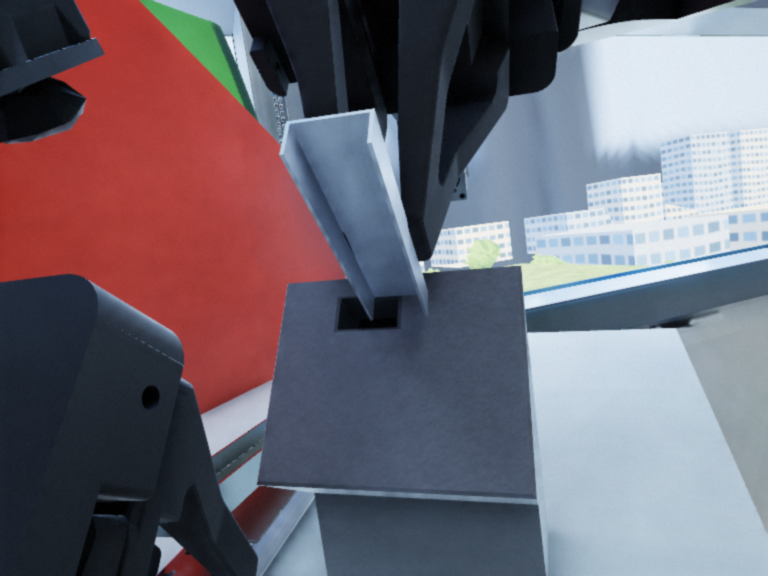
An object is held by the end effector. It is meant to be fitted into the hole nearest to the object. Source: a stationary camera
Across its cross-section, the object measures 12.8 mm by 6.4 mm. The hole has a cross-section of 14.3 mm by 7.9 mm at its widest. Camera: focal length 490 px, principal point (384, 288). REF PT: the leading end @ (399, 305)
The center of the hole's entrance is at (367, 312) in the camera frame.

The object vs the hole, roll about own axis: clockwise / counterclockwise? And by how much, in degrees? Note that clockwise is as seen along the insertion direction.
2° counterclockwise
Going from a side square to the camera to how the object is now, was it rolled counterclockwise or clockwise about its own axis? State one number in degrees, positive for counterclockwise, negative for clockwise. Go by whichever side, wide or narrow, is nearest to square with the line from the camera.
-22
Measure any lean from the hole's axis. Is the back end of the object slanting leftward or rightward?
It slants rightward.
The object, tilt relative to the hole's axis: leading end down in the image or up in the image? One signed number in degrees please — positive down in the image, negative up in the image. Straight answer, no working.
4
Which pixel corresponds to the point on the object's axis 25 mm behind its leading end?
(372, 241)
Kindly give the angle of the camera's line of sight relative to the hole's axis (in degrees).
29
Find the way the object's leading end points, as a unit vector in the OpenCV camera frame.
[0.22, 0.49, 0.84]
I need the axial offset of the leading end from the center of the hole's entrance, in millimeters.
2.9
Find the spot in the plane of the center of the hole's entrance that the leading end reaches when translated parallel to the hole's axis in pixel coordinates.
(402, 310)
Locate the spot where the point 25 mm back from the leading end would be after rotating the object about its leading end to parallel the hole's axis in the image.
(363, 252)
